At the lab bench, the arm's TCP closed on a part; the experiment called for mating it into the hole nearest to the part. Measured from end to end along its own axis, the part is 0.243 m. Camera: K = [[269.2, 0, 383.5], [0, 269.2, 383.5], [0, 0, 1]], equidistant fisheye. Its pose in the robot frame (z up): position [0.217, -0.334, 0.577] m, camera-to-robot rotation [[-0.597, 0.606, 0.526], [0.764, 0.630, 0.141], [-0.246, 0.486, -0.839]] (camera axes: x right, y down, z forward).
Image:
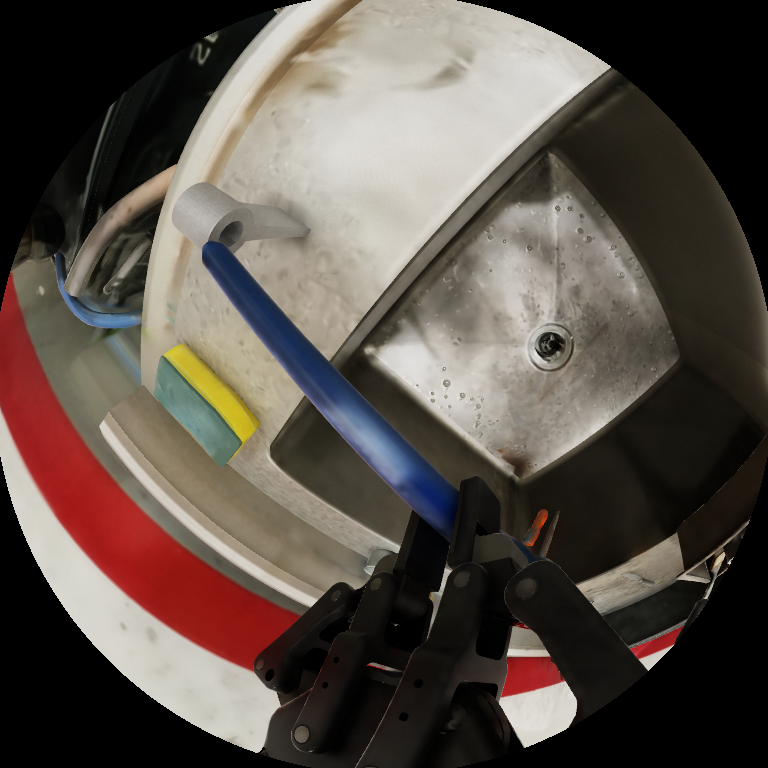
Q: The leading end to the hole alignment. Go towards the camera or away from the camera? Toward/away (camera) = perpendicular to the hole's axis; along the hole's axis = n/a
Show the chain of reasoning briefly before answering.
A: Leading end at [208, 246], hole at [231, 234]
Gap along the axis ≈ 2.4 mm
Pushed straight in, it lands at [204, 243]
Its miss has a component of 15.3 px towards the camera
Scale that way ≈ 1.56 px/mm
Offset = 15.3 / 1.56 = 9.8 mm
=> Away
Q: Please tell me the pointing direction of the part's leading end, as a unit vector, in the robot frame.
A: [-0.16, -0.99, -0.04]
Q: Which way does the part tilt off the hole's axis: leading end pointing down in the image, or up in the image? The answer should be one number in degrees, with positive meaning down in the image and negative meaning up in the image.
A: -9
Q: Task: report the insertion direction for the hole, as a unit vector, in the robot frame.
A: [0.00, -1.00, 0.00]
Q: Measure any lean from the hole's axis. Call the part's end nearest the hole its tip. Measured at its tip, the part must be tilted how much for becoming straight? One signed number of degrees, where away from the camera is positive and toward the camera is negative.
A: +3°
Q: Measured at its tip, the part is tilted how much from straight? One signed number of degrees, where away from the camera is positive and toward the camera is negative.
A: -3°
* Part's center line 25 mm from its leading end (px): [246, 294]
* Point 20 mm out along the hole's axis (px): [264, 260]
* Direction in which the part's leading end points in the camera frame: [-0.65, -0.74, -0.19]
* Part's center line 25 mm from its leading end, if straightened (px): [253, 284]
